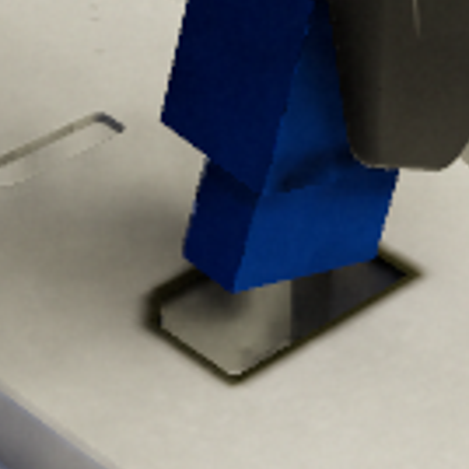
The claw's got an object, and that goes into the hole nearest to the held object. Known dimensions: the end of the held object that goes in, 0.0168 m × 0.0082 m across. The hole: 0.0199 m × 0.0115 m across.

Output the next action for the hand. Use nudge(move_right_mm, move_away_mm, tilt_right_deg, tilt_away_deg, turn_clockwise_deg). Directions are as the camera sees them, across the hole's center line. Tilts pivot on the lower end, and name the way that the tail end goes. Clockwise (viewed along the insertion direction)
nudge(0.2, -0.2, -13, -8, -1)
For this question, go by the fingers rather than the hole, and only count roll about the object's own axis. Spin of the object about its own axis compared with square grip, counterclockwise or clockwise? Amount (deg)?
clockwise, 1.6 degrees
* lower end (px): (272, 252)
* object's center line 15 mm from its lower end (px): (319, 84)
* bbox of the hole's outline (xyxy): [160, 226, 400, 371]
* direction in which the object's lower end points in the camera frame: [-0.25, 0.82, 0.51]
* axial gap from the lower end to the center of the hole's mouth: 4 mm
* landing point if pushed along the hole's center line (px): (271, 289)
